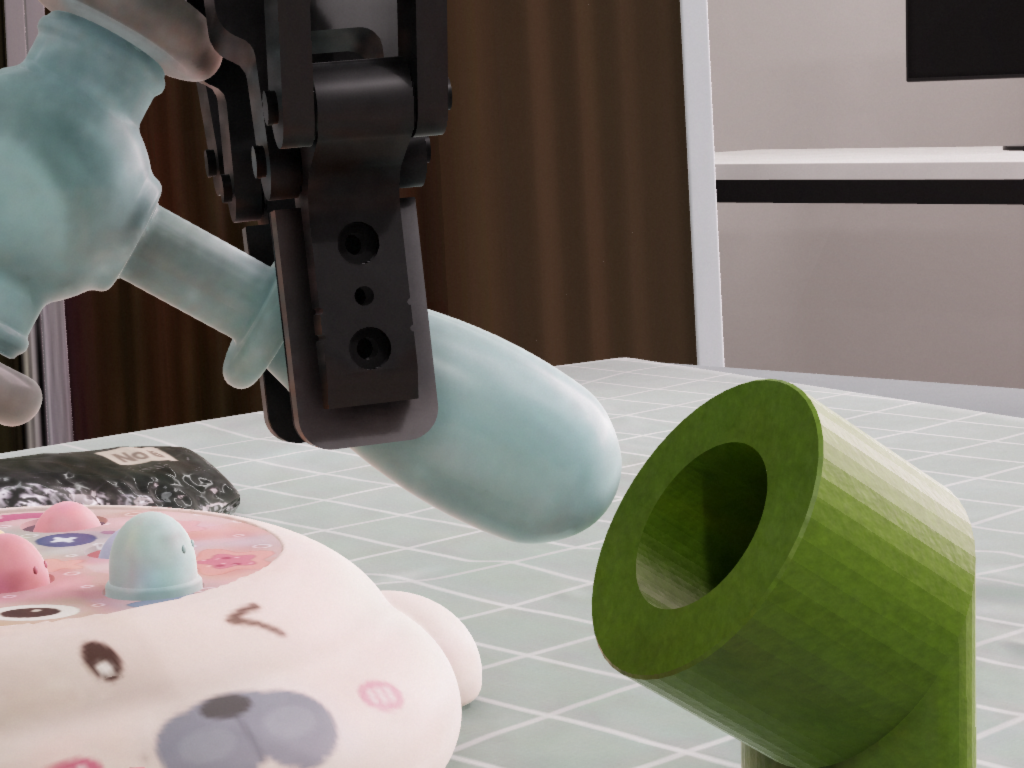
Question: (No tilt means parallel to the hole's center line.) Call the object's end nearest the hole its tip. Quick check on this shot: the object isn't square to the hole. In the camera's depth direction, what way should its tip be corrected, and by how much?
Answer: Away from the camera, 12°
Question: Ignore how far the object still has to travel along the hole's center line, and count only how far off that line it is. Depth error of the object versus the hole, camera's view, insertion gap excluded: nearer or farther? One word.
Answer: nearer
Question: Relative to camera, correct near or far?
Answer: Far
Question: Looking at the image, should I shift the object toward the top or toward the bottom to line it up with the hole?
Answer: Shift it toward the top of the image.
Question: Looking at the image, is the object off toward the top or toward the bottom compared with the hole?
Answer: It's off toward the bottom of the image.
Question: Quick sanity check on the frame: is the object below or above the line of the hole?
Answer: Below
